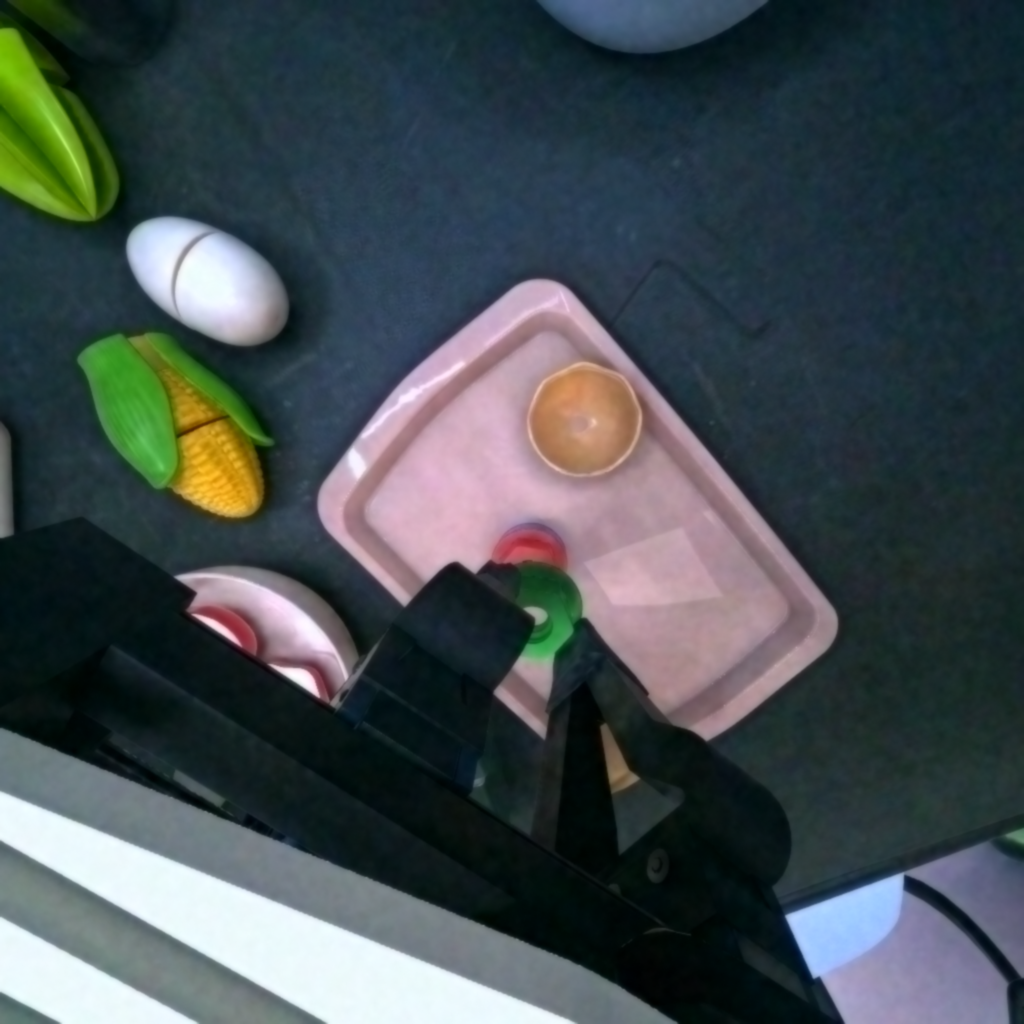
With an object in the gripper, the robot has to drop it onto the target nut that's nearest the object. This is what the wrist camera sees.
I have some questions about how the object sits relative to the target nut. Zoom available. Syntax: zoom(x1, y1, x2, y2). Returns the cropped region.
zoom(450, 500, 630, 680)
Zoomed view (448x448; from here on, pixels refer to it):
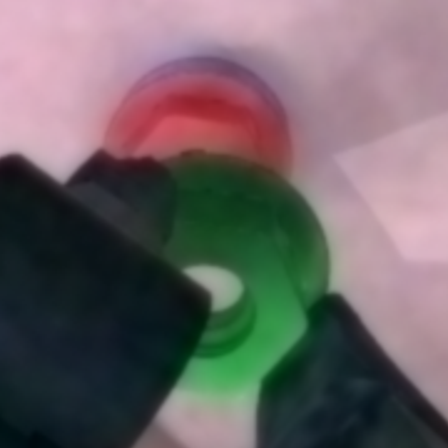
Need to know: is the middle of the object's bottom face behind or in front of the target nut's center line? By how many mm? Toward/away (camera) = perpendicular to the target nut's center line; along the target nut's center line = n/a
In front, 1.6 mm
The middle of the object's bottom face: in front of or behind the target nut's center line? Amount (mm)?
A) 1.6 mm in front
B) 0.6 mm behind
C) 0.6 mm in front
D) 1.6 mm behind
A
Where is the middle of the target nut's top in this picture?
(196, 186)
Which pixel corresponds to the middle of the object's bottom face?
(205, 264)
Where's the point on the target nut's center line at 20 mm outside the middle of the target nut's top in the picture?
(195, 237)
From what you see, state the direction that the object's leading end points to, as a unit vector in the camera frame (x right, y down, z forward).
[0.05, -0.26, 0.97]
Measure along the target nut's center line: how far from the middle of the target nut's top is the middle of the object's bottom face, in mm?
32.3 mm
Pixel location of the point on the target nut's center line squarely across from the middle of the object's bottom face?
(194, 274)
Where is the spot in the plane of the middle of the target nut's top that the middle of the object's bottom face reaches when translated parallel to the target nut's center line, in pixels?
(205, 178)
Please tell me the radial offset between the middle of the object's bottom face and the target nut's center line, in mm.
2.1 mm
